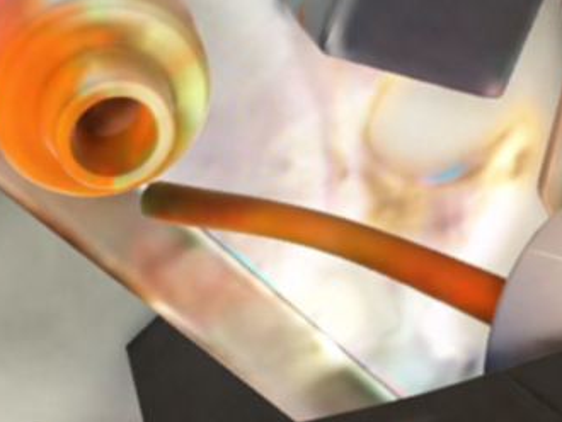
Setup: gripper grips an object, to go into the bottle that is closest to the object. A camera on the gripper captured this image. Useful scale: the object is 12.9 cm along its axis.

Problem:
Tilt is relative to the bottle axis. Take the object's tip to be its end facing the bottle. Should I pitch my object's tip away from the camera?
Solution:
No.
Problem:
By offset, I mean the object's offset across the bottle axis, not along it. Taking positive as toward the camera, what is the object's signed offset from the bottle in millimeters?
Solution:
-8.5 mm
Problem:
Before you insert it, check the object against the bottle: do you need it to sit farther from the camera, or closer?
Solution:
Closer
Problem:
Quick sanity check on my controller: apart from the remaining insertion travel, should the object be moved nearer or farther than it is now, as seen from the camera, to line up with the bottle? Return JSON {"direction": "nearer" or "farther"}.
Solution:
{"direction": "nearer"}
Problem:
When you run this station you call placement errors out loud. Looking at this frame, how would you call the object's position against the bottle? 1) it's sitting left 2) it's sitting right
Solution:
2
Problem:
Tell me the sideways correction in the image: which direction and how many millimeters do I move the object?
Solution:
Left, 2.8 mm
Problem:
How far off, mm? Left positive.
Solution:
-2.8 mm
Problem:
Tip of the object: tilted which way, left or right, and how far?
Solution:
27.8° to the left
